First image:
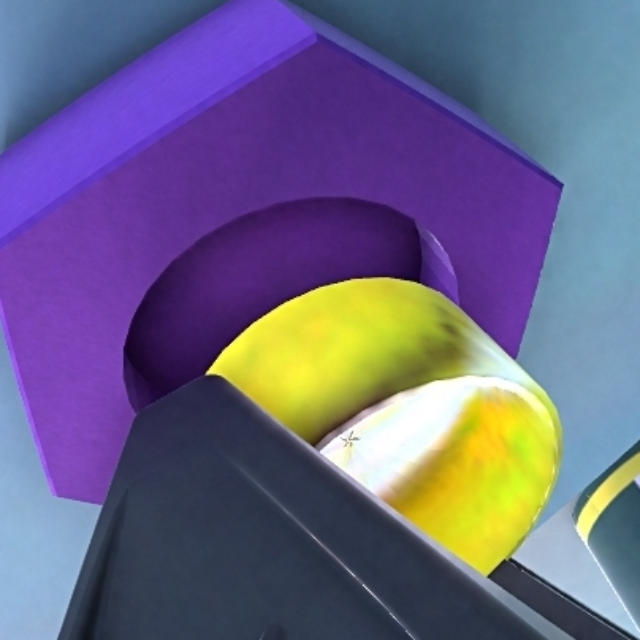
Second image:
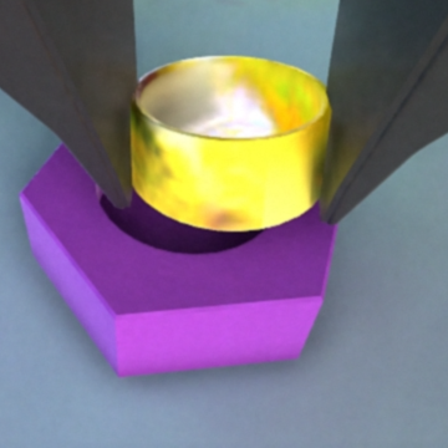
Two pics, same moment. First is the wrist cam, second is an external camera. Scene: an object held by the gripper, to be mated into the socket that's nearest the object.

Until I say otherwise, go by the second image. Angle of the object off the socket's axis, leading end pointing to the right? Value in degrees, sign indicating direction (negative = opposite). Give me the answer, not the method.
4
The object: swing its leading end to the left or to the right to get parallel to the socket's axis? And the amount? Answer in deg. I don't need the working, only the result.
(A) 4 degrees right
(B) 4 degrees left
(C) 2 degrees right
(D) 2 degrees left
B
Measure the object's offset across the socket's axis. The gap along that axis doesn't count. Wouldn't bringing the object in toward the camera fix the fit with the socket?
No
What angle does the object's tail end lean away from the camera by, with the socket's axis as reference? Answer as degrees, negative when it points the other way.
10
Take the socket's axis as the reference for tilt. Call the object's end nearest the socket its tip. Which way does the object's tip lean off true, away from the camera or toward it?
Toward
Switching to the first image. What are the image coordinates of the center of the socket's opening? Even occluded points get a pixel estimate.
(299, 353)
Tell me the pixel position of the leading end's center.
(339, 426)
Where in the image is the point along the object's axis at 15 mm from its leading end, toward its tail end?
(400, 510)
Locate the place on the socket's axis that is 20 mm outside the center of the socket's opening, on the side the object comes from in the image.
(361, 487)
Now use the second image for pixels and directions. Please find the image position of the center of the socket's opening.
(187, 178)
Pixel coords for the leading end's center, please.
(223, 171)
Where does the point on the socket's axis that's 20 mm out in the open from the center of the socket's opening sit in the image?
(193, 104)
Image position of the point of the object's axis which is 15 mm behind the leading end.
(227, 105)
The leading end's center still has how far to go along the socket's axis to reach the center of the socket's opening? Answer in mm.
5.8 mm
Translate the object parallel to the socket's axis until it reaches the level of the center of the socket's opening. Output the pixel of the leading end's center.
(220, 191)
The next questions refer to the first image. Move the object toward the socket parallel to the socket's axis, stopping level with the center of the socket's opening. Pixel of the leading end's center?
(323, 392)
